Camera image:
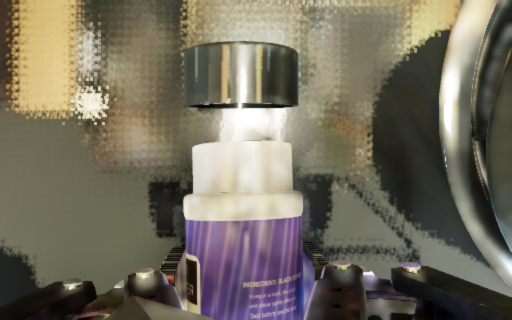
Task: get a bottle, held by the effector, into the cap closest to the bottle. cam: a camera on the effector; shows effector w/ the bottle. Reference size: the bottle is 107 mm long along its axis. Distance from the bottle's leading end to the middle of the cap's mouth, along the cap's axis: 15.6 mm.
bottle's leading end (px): (242, 146)
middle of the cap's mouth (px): (241, 106)
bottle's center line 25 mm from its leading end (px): (243, 211)
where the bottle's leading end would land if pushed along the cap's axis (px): (242, 106)
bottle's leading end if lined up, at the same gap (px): (241, 146)

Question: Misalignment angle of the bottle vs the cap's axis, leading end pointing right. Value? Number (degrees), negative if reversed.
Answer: -1

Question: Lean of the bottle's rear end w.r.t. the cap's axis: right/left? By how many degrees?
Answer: 1° right

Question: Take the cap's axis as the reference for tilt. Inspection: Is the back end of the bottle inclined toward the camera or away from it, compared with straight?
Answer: The back end is inclined 9° toward the camera.

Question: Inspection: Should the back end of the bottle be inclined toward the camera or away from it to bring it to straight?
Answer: The back end should be inclined 9° away from the camera.
